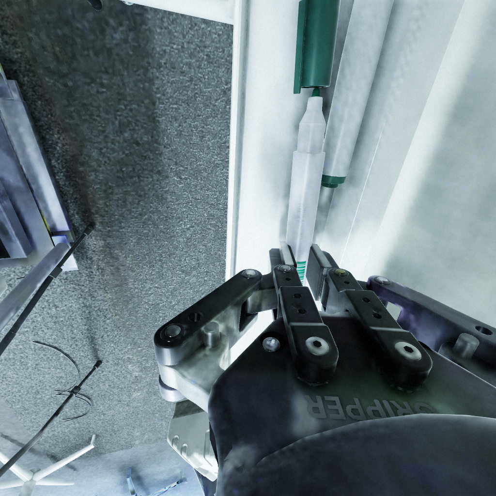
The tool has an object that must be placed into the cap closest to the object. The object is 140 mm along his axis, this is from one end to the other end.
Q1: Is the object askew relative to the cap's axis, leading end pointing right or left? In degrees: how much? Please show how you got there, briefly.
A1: Leading end at (316, 88)
50 mm back along its center line: (305, 187)
If it were straight, that would be at (306, 185)
The difference has a component of 1.4 px left
At about 1.69 px/mm, that's 1.4 / 1.69 = 0.8 mm
Its tail end leans asin(0.8 / 50) = 1° that way, so its leading end points right
Final answer: 1° right
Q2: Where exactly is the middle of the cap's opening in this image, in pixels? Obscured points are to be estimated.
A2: (312, 87)
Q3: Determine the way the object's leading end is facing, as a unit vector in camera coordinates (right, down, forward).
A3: [0.01, -0.90, -0.44]
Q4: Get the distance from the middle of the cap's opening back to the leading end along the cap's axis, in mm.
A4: 0.8
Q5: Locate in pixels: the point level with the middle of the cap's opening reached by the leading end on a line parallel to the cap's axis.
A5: (316, 86)
